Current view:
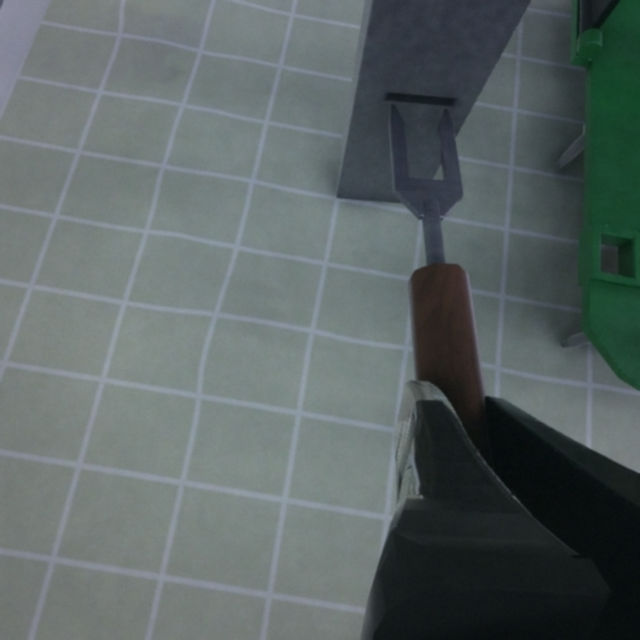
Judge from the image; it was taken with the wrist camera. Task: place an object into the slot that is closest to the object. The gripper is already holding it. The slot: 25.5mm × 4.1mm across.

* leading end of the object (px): (419, 109)
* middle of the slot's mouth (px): (420, 99)

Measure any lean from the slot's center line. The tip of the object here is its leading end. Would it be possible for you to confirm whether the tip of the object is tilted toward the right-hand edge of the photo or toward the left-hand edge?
It is tilted toward the left-hand edge.

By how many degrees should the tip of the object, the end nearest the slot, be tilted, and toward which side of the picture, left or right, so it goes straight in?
4° to the right
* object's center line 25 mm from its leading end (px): (424, 159)

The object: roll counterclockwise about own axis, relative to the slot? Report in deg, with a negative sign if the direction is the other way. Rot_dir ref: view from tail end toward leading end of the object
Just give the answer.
-1
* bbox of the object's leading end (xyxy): [389, 103, 449, 114]
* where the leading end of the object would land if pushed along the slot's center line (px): (419, 102)

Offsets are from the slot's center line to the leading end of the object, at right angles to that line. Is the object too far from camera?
Yes

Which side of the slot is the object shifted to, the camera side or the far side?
The far side, 2 mm.

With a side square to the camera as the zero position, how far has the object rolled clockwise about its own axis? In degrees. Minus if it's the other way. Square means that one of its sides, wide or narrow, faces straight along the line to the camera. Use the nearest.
21
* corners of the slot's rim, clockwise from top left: (387, 92), (455, 98), (451, 106), (385, 100)
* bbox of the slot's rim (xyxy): [385, 92, 455, 106]
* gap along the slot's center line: 3 mm
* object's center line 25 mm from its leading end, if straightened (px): (419, 167)

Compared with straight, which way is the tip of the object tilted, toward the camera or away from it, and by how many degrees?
Away from the camera, 9°

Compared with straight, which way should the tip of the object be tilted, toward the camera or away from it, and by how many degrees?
Toward the camera, 9°
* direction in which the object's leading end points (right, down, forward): [0.01, -0.91, 0.42]
